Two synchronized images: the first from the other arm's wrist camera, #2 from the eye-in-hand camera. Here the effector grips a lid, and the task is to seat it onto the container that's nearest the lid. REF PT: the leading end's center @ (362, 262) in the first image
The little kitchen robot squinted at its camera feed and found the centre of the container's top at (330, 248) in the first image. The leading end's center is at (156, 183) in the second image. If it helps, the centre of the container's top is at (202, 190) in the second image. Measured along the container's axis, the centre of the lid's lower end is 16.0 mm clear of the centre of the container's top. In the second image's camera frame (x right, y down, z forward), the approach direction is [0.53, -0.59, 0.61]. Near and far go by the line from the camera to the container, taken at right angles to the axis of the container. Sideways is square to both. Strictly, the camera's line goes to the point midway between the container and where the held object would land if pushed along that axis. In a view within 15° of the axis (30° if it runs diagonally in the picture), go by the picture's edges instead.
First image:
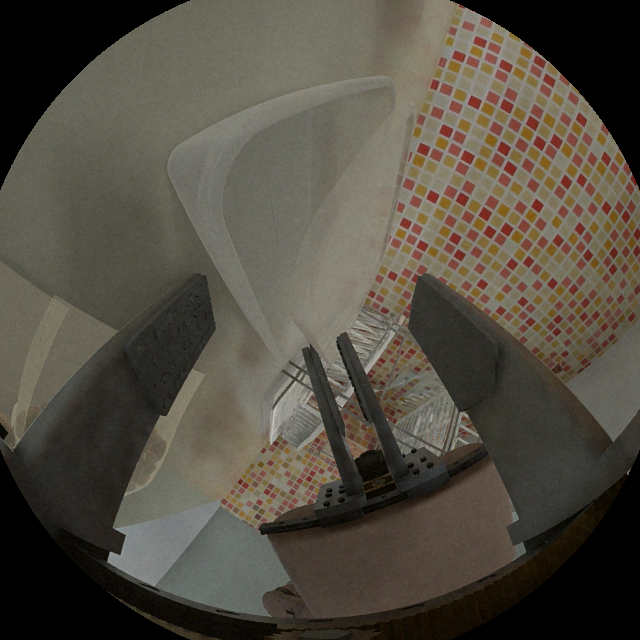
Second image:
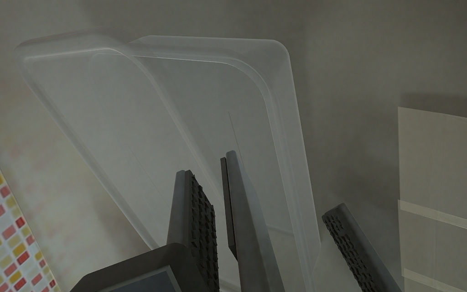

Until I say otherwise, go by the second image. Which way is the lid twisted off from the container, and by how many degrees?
Counterclockwise, 9°
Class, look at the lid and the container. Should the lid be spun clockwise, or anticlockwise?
clockwise
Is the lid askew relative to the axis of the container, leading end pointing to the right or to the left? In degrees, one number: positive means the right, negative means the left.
0
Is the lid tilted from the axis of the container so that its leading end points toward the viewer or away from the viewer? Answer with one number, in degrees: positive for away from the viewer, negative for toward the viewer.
-6
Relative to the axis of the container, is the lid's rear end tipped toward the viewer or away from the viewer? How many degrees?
6 deg away
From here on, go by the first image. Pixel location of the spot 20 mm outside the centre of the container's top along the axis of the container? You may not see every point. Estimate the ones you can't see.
(363, 266)
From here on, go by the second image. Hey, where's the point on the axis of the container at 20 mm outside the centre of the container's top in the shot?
(179, 216)
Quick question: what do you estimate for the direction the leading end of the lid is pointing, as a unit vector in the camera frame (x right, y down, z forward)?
[0.58, -0.63, 0.52]
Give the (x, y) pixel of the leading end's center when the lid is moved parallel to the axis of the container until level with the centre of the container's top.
(175, 164)
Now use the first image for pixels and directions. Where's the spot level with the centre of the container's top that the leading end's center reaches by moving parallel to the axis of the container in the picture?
(339, 250)
